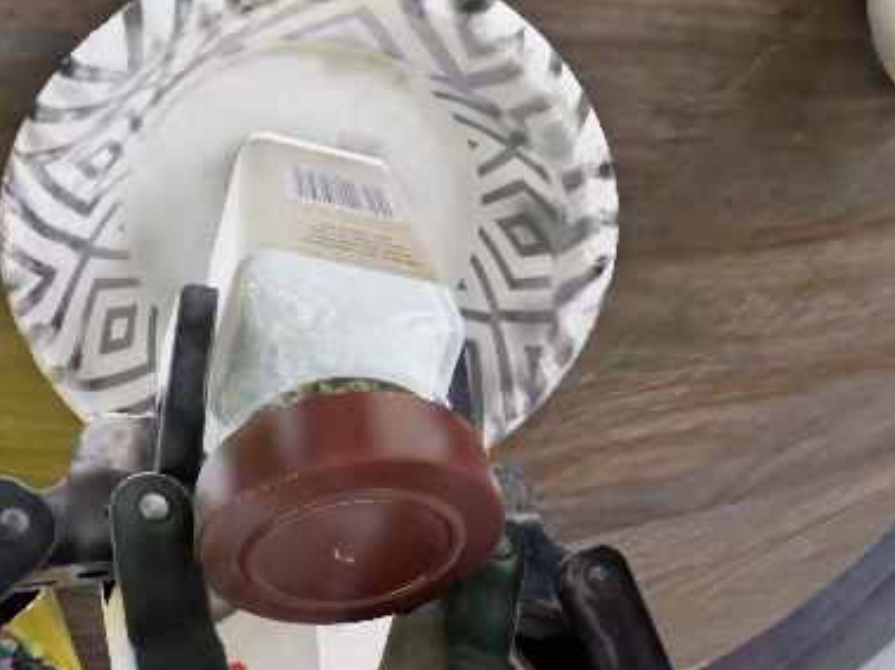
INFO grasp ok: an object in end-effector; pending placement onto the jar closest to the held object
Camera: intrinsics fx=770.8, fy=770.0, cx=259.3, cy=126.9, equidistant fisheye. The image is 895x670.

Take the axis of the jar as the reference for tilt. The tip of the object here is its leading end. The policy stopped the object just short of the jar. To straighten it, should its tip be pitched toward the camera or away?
Its tip should be pitched away from the camera.
